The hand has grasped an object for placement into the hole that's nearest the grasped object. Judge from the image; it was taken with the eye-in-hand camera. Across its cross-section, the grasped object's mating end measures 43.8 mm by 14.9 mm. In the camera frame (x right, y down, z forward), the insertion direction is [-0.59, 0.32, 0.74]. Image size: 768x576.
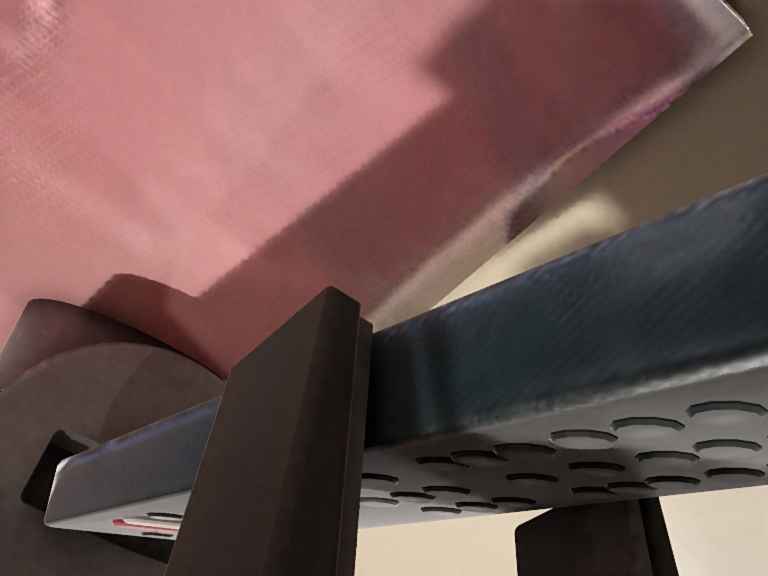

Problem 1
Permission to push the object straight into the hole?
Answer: Not yet. Tilt the object's rear end 2.4 degrees up in the image, pivoting on its leading end. Turn it 15.9 degrees clockwise, as seen from its rear end. Then guide it straight in.
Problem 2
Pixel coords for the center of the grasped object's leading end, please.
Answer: (139, 504)
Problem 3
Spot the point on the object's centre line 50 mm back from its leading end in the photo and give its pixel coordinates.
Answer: (240, 482)
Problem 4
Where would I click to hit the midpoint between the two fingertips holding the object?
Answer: (455, 431)
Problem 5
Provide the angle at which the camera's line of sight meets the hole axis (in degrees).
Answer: 21.3 degrees
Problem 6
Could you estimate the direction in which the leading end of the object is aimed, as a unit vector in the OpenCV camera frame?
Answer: [-0.60, 0.28, 0.75]
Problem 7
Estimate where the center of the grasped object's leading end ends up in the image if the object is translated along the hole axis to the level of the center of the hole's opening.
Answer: (134, 506)
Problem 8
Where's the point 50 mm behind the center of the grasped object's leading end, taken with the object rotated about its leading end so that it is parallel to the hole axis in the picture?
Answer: (238, 471)
